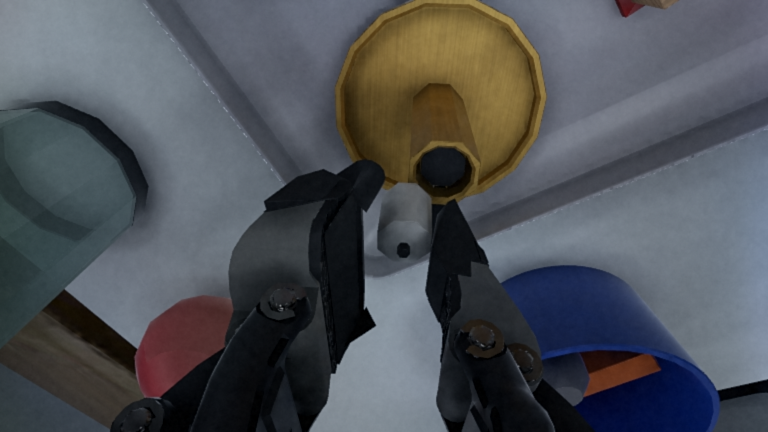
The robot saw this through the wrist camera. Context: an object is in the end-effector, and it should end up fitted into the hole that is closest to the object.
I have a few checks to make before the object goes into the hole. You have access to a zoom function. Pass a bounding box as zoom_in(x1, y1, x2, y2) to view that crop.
zoom_in(320, 120, 520, 320)
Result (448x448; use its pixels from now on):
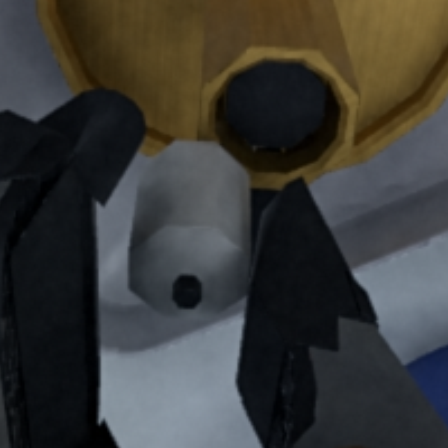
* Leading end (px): (194, 179)
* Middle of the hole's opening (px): (277, 122)
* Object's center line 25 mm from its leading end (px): (187, 289)
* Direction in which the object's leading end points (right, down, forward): [0.08, -0.60, 0.79]
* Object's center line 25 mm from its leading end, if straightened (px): (188, 276)
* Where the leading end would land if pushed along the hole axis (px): (194, 174)

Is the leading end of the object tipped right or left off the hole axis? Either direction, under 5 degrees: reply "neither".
neither

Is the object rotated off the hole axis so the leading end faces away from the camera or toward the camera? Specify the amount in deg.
Toward, 5 degrees

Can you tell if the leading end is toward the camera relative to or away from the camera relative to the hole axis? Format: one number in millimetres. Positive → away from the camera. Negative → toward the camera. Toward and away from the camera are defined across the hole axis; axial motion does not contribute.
8.5

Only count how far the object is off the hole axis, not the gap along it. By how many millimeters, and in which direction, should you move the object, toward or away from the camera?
8.5 mm toward the camera

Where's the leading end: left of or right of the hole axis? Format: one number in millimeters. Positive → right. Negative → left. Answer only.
-12.3

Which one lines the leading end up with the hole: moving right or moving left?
Right
